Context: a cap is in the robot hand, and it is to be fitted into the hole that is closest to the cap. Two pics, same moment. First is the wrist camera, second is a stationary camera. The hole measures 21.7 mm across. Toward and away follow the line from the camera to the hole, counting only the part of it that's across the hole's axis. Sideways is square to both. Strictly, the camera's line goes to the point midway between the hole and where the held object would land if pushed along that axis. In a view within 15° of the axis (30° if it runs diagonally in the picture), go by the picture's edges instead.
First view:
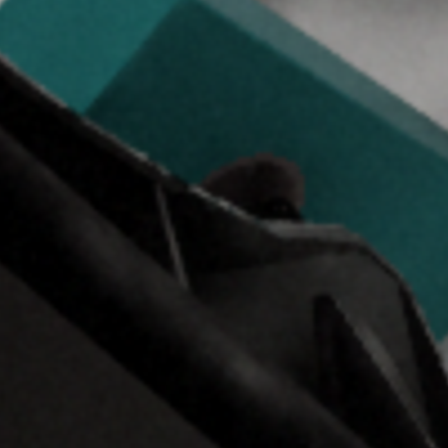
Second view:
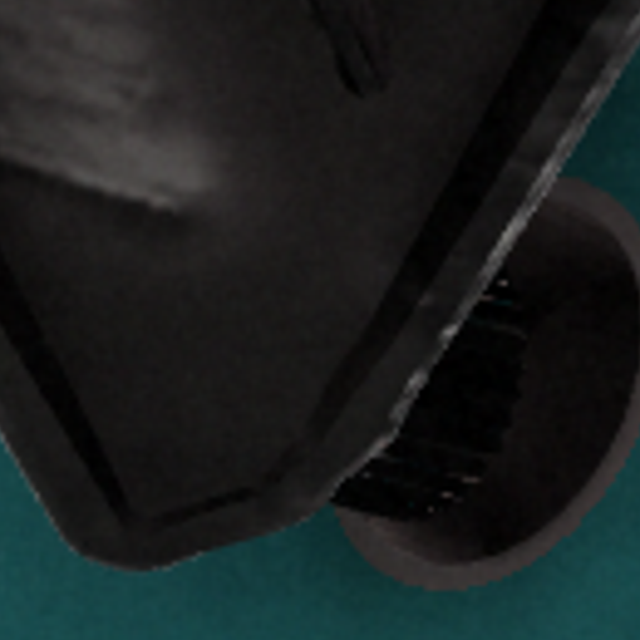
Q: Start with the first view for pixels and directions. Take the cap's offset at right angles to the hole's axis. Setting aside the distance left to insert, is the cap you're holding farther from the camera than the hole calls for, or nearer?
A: Farther
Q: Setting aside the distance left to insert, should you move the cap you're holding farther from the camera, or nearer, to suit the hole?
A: Nearer
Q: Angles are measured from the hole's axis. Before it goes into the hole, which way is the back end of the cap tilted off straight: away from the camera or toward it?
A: The back end is tilted 11° away from the camera.
